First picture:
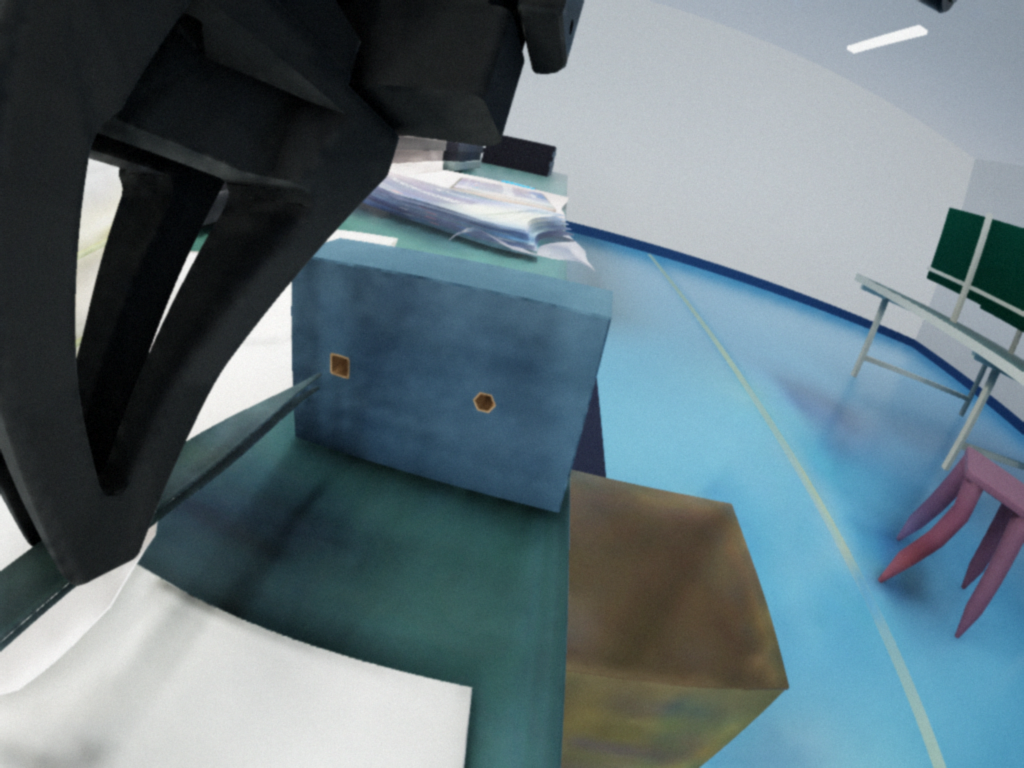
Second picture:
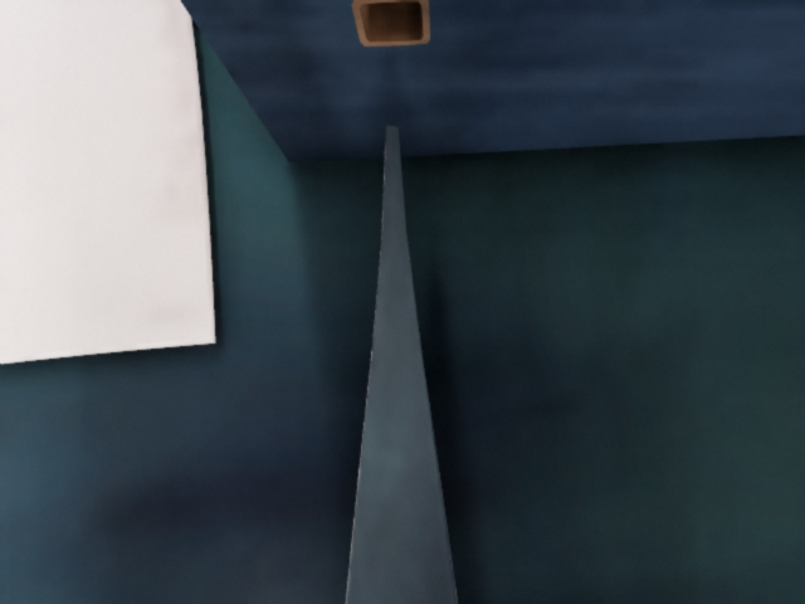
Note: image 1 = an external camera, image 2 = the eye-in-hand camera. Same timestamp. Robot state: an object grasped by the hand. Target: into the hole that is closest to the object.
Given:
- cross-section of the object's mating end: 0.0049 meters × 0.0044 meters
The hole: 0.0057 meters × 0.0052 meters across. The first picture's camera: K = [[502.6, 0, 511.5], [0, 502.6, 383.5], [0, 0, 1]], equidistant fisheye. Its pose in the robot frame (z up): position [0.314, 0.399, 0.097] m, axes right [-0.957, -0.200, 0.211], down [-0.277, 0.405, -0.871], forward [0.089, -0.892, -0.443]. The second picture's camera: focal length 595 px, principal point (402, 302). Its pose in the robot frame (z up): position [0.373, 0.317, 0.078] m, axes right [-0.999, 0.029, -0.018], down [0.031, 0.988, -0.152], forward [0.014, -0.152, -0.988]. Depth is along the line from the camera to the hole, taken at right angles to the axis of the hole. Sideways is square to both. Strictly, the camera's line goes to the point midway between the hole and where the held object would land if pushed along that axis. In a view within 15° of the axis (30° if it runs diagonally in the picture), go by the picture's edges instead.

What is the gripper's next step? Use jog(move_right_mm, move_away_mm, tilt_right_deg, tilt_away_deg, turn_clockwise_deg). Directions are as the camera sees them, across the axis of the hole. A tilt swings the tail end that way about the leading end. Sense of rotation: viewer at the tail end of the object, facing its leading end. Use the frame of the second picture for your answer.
jog(0.4, -0.2, 0, 5, -7)
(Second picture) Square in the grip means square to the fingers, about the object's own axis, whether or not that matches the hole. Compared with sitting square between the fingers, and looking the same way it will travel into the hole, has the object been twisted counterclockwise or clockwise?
clockwise
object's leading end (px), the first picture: (319, 381)
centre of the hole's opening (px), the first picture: (339, 365)
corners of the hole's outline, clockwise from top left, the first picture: (332, 354), (347, 358), (347, 376), (331, 372)
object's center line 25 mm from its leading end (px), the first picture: (264, 416)
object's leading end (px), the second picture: (391, 140)
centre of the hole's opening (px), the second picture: (392, 22)
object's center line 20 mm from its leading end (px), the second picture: (395, 375)
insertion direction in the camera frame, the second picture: [-0.03, -0.99, 0.15]
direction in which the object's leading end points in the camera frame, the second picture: [-0.02, -0.97, 0.24]
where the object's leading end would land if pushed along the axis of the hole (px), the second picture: (388, 24)
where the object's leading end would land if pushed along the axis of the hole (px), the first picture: (338, 366)
